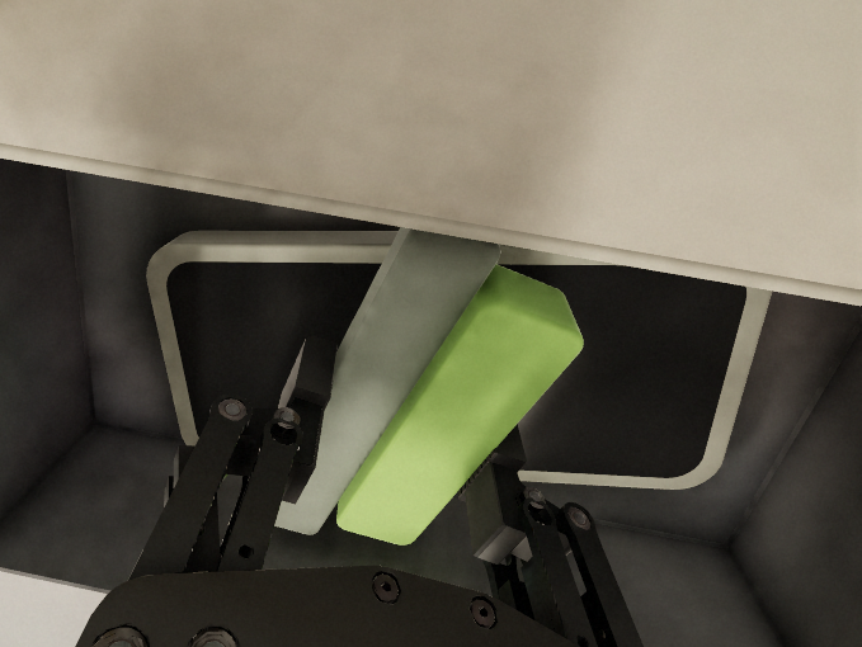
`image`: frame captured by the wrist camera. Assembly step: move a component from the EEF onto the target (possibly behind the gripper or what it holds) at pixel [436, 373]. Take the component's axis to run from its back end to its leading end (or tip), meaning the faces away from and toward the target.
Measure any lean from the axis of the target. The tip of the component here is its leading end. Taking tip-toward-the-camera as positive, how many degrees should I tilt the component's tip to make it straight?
-11 degrees

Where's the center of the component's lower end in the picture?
[399, 398]

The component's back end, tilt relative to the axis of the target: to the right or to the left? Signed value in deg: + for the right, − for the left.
+4

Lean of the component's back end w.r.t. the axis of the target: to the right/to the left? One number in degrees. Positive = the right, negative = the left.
+4

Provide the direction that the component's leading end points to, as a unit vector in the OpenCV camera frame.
[0.04, -0.58, 0.81]

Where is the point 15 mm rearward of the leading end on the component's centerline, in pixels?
[399, 447]

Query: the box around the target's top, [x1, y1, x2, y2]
[135, 243, 789, 495]

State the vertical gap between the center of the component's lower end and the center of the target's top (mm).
20.8 mm

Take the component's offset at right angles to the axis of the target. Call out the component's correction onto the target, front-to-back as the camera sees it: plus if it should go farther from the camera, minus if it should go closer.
+5.2 mm

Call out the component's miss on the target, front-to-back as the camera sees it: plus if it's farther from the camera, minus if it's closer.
-5.2 mm

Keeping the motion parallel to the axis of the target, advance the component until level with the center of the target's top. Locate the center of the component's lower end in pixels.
[405, 355]

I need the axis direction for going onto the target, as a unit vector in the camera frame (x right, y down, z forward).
[0.12, -0.41, 0.91]
